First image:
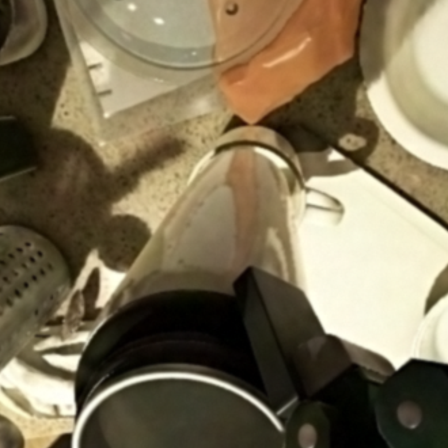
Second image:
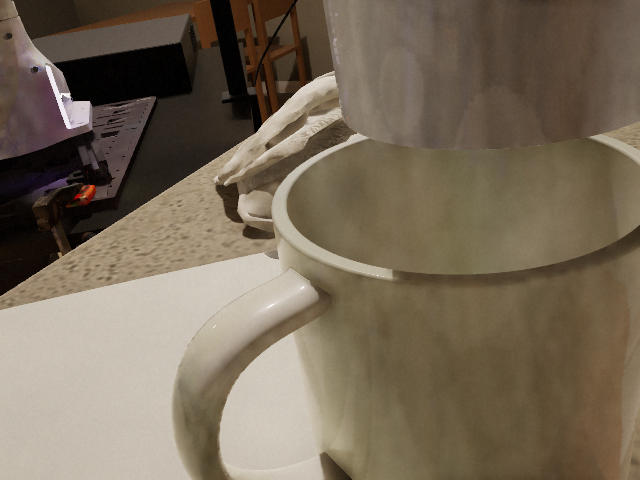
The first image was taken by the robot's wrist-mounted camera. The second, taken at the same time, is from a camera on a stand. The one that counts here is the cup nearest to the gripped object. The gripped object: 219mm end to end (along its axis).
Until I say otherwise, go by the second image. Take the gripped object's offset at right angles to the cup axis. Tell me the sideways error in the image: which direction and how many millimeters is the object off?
Right, 9 mm

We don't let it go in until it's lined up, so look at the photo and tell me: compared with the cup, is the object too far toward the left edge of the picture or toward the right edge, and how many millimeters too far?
Toward the right edge, 9 mm

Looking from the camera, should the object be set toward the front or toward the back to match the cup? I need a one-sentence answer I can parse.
It should be set toward the back.

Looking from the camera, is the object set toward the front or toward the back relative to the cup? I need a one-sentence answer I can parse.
It is set toward the front.
